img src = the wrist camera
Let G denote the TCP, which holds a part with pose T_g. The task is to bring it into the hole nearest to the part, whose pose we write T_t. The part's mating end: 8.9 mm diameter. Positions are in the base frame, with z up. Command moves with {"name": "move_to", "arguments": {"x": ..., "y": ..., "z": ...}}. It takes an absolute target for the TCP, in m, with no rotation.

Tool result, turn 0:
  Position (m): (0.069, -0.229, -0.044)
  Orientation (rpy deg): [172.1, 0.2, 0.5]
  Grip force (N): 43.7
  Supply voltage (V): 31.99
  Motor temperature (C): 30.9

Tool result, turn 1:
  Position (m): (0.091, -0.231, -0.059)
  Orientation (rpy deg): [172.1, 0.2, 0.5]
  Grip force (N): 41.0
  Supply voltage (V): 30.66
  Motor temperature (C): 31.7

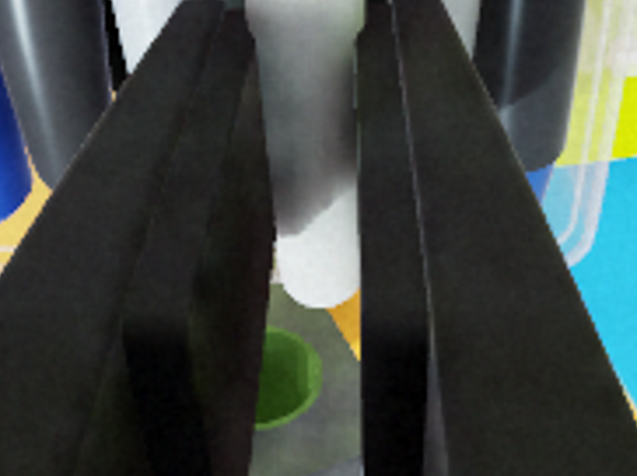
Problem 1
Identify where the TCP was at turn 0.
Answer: (0.069, -0.229, -0.044)
